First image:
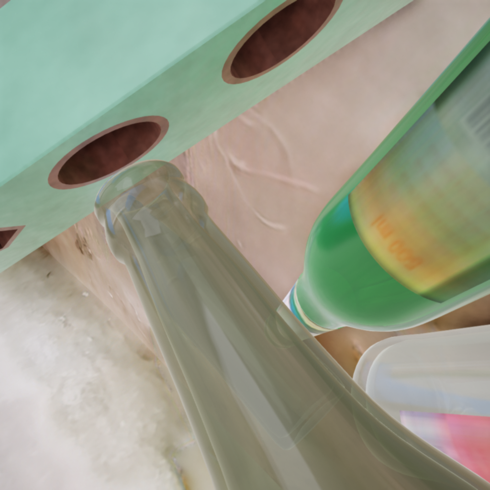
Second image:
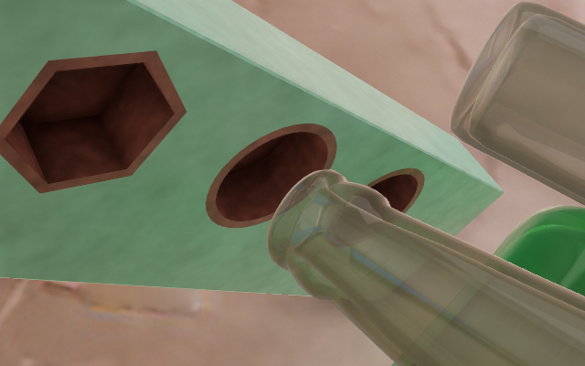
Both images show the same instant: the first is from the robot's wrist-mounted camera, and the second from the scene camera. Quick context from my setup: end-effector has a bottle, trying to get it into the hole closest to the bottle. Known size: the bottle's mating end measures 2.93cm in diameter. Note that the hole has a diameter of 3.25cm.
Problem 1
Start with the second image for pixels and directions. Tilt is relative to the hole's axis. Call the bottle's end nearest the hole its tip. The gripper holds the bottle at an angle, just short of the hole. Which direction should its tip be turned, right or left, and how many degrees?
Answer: Right, 20 degrees
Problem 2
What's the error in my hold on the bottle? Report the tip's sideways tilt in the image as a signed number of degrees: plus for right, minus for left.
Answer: -20°
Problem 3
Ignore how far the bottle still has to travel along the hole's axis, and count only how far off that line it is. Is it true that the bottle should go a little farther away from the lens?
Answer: No
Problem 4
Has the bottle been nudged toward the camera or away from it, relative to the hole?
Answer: Away from it
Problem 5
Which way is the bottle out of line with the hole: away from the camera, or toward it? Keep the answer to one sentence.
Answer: It is out of line away from the camera.
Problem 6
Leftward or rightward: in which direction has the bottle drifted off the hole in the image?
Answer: Rightward
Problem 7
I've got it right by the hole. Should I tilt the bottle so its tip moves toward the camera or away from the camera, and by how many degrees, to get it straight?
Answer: Tip toward the camera, 2°
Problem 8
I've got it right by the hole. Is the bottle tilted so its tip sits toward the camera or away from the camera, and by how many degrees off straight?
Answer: Tip away from the camera, 2°
